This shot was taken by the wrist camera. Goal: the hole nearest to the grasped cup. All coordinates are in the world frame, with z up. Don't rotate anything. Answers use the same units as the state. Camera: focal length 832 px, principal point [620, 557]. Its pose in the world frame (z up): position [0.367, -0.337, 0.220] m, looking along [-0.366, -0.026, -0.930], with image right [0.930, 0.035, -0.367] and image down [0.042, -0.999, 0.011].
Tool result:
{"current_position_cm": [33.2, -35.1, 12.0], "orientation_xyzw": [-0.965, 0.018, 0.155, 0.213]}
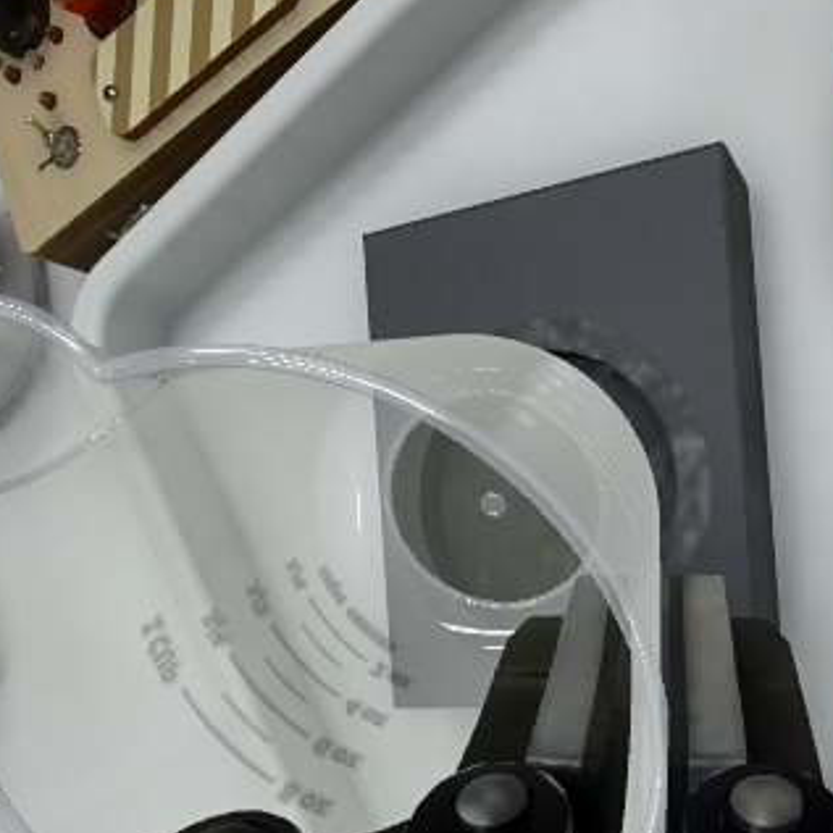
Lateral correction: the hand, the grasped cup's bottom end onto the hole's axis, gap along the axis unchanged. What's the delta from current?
[-1.1, 0.4, 0.0]
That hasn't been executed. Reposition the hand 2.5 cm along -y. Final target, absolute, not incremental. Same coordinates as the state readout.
[33.2, -37.6, 12.0]
